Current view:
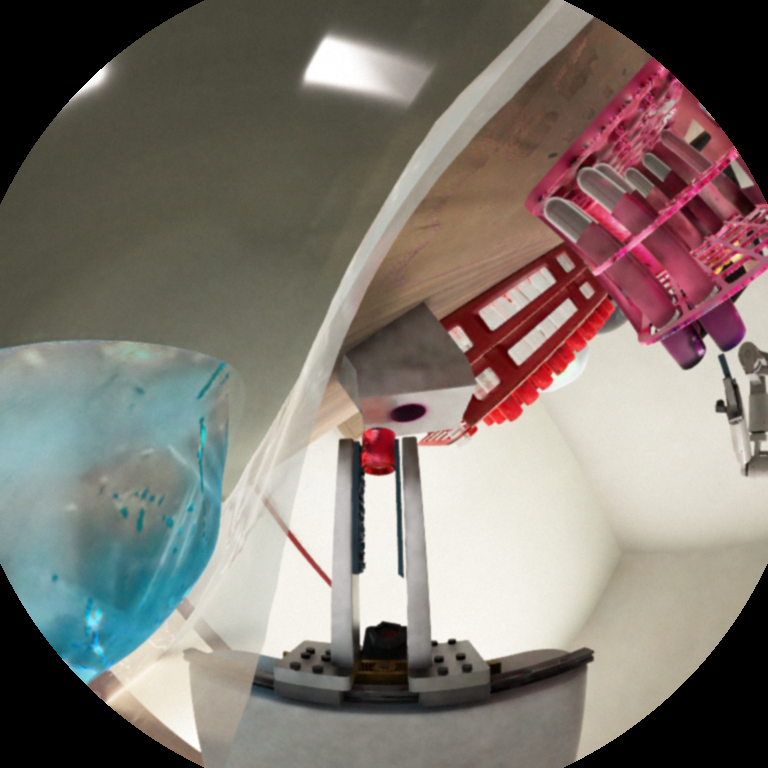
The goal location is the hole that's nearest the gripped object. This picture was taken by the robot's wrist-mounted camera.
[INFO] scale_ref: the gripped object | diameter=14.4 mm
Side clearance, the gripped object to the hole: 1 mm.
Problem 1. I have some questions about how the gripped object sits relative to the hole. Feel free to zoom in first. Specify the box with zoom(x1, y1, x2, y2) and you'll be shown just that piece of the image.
zoom(310, 370, 460, 520)
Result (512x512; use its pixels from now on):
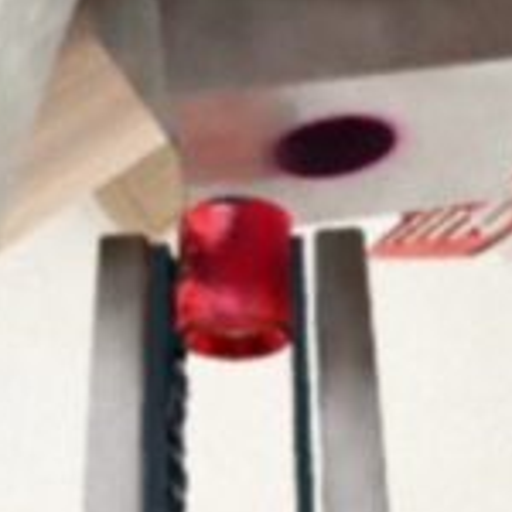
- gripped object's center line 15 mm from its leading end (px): [235, 332]
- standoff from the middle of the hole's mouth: 8.0 mm
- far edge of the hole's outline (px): [336, 176]
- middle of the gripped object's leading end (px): [235, 223]

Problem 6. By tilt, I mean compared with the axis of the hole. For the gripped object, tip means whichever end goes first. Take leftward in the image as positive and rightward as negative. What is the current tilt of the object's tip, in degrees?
-6°

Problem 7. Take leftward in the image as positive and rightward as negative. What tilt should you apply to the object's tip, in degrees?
6°
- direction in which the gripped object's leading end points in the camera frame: [-0.01, -0.78, 0.63]

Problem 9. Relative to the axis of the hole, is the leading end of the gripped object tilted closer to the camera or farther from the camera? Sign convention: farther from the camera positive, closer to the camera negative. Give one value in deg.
5

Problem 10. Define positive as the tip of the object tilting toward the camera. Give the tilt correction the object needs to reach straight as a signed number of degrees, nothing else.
5
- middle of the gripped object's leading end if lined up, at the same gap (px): [345, 203]
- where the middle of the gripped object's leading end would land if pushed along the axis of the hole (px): [227, 167]
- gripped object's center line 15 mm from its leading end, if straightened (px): [249, 334]

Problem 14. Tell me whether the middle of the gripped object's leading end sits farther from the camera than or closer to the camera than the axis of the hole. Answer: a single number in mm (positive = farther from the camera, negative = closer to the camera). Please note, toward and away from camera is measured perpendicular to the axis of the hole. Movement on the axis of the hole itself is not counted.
0.6
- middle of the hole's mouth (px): [334, 148]
